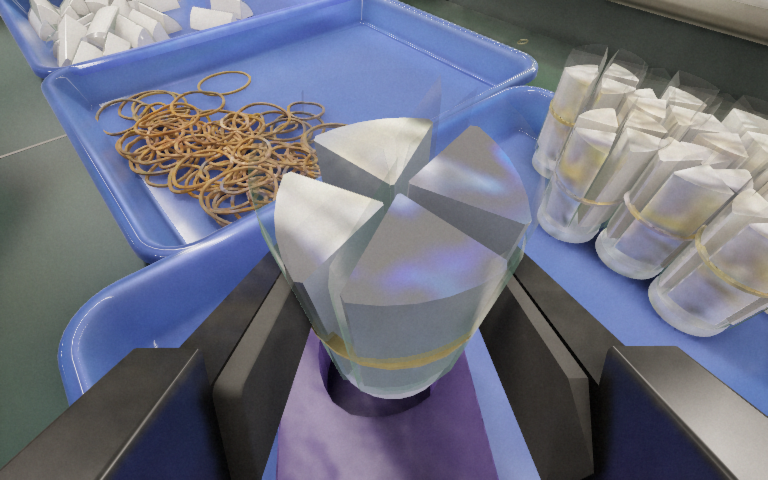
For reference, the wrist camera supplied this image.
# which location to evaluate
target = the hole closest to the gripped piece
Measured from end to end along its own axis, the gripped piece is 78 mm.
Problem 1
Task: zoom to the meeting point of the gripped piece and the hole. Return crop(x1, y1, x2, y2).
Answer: crop(120, 10, 590, 480)
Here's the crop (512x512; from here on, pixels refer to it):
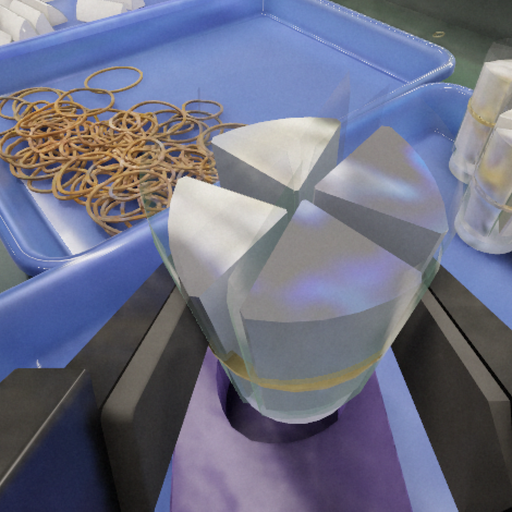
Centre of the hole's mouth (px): (282, 372)
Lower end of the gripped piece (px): (296, 357)
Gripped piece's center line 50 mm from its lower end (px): (298, 265)
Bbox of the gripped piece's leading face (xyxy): [233, 301, 358, 424]
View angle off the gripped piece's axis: 19°
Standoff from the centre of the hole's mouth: 9.5 mm
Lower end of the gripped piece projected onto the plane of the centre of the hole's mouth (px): (295, 370)
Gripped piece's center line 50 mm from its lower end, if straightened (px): (304, 246)
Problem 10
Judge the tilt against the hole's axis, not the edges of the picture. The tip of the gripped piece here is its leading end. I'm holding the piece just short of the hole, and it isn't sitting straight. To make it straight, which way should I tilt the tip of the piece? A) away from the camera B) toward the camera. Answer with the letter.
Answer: B
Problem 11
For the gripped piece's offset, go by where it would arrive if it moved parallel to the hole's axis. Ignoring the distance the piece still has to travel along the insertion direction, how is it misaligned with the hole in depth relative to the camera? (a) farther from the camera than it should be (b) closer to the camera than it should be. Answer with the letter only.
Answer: a
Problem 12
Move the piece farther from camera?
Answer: No
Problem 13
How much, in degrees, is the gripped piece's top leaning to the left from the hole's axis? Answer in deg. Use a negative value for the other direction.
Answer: 1
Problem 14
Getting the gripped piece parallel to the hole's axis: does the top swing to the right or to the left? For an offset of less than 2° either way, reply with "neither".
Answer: neither
